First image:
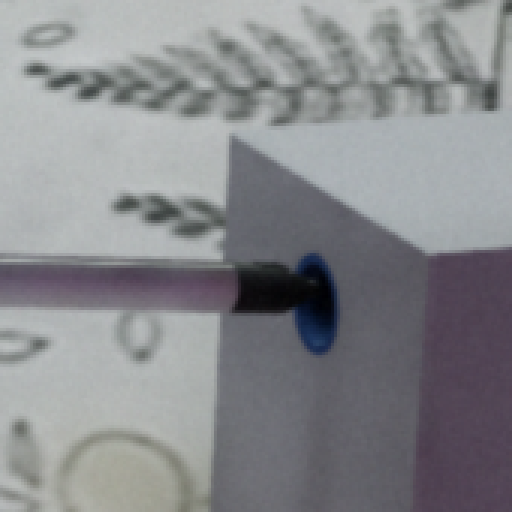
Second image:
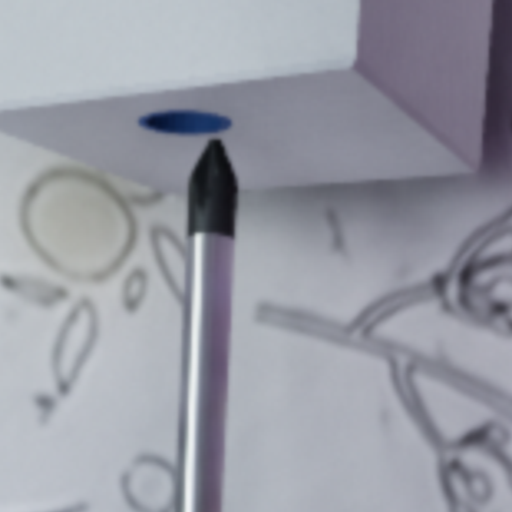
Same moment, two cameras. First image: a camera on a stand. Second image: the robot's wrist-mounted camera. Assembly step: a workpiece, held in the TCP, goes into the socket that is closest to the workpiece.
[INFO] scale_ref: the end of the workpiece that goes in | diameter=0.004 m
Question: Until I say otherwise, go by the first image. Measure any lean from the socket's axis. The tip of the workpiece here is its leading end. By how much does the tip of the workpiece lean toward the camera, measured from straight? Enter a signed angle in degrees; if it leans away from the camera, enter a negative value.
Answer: -5°
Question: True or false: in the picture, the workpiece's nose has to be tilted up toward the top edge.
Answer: True
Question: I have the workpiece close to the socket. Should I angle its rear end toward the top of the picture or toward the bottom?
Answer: Bottom
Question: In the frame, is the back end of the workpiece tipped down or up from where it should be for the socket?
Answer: up
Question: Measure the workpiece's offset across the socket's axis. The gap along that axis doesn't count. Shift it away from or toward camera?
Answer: Away
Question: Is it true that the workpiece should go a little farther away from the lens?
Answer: Yes
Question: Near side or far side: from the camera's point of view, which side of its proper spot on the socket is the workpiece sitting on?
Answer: Near side
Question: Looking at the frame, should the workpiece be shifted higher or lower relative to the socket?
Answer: Lower
